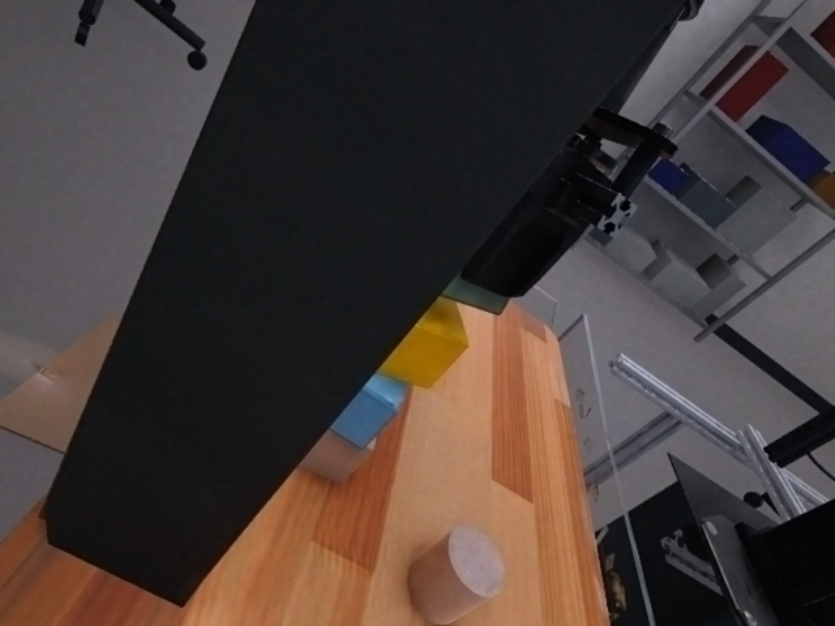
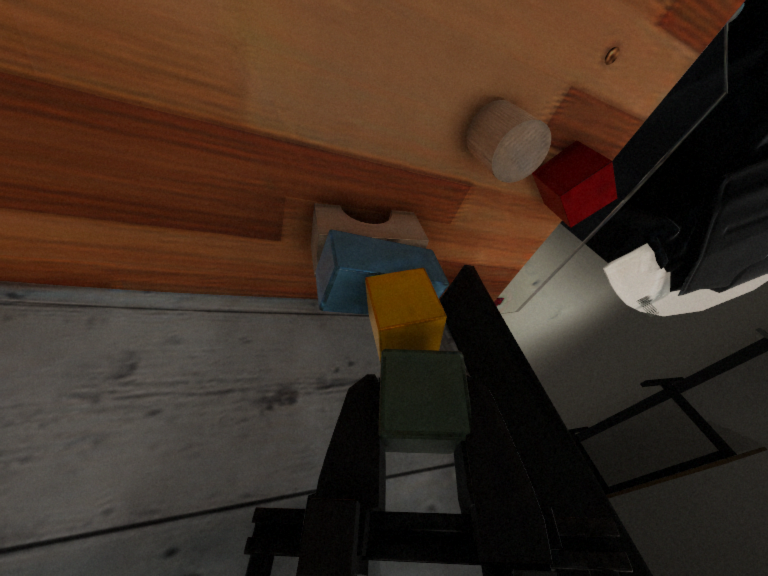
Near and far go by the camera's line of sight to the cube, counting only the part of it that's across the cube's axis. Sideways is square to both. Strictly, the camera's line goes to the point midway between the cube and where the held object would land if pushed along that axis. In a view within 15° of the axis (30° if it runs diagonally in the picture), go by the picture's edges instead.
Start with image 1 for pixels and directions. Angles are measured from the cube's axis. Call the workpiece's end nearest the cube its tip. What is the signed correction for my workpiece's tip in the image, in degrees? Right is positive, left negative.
-13°
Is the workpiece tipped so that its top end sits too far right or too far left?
left
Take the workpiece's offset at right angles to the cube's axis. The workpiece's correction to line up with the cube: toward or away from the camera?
Toward
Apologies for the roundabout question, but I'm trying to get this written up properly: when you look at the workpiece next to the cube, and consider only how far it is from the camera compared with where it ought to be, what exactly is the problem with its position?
It's too far from the camera
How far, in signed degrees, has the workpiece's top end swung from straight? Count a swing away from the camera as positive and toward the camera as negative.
+9°
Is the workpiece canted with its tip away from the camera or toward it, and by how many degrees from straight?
Tip toward the camera, 9°
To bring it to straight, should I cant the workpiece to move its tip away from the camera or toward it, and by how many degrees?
Tip away from the camera, 9°
